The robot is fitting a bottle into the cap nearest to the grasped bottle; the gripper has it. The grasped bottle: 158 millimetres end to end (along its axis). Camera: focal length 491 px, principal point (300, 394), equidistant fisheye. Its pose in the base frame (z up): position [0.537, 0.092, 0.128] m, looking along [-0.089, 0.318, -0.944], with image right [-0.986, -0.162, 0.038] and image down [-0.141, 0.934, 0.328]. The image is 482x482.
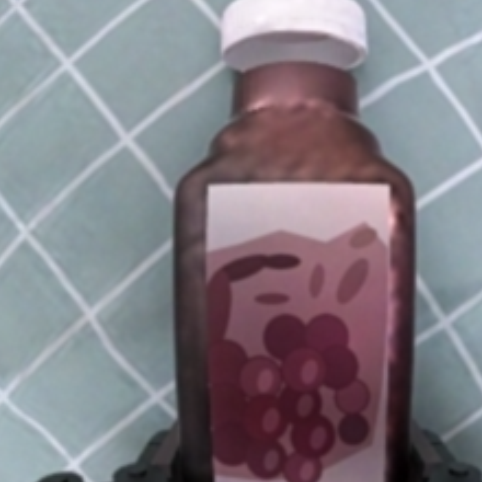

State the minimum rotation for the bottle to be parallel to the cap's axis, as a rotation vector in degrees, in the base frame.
[-9, -2, 1]

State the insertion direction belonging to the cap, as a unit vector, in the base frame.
[0.18, -0.98, 0.00]

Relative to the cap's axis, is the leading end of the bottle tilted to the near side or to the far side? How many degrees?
9° to the far side

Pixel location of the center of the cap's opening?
(294, 56)

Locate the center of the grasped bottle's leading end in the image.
(294, 88)

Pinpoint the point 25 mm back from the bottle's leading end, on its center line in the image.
(295, 168)

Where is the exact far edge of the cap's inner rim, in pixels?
(294, 75)

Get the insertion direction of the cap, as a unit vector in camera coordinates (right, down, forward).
[-0.01, -0.94, -0.33]

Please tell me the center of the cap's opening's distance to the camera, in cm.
14.9 cm

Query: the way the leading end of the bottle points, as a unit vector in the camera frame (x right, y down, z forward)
[-0.01, -0.98, -0.18]

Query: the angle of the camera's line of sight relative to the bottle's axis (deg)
64

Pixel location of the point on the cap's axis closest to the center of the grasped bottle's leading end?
(294, 86)

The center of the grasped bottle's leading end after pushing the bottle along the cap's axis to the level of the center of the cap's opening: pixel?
(294, 58)

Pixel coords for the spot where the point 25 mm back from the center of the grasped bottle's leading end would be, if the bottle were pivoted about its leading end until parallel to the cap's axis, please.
(296, 171)

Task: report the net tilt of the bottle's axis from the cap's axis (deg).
9
